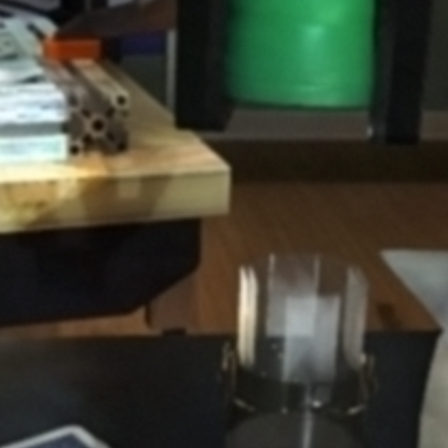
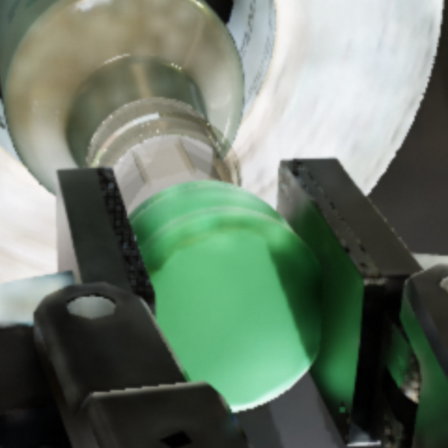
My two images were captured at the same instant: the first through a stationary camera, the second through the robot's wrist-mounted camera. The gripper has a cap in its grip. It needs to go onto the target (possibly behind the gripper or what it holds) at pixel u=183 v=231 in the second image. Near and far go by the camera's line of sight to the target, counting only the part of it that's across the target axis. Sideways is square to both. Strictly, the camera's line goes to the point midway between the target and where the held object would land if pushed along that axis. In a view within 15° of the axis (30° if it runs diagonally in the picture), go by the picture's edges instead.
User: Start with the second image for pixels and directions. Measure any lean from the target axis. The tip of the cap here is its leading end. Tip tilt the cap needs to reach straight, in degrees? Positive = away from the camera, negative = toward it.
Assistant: -6°
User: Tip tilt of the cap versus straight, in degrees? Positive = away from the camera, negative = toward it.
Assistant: +6°
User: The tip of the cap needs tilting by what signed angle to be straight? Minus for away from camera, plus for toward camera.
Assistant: +6°
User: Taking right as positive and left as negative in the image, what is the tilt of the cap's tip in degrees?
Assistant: -3°
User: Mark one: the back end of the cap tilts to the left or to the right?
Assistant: right
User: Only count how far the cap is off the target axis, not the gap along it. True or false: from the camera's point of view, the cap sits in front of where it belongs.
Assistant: True
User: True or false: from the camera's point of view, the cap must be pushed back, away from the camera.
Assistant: True
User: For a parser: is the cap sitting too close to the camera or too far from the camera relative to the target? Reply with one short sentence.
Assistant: It is too close to the camera.
